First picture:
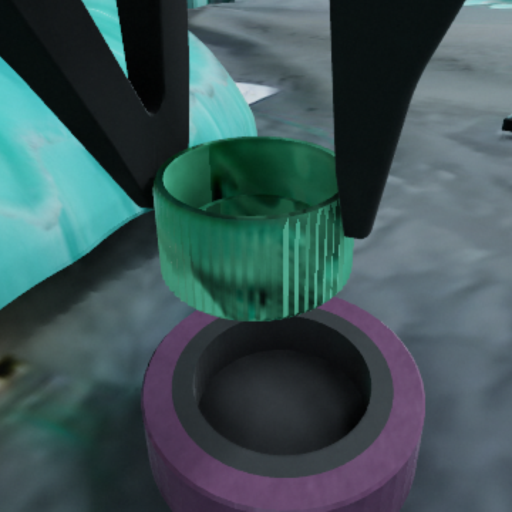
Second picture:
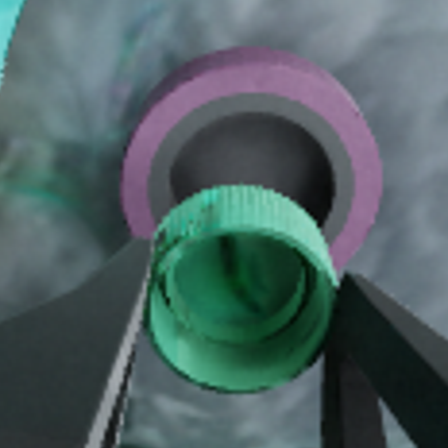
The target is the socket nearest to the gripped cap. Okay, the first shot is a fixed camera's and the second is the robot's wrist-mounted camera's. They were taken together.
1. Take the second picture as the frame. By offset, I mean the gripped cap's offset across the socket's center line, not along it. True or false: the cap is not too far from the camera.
False
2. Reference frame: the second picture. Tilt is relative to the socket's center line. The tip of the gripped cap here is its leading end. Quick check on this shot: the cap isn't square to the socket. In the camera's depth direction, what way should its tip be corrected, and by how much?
Toward the camera, 3°
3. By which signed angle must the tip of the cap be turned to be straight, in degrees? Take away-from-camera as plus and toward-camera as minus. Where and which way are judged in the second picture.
-3°
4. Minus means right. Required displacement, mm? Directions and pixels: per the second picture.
-4.3 mm
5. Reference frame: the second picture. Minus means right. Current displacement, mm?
4.3 mm
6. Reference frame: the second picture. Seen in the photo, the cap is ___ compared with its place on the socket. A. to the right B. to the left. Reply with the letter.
B
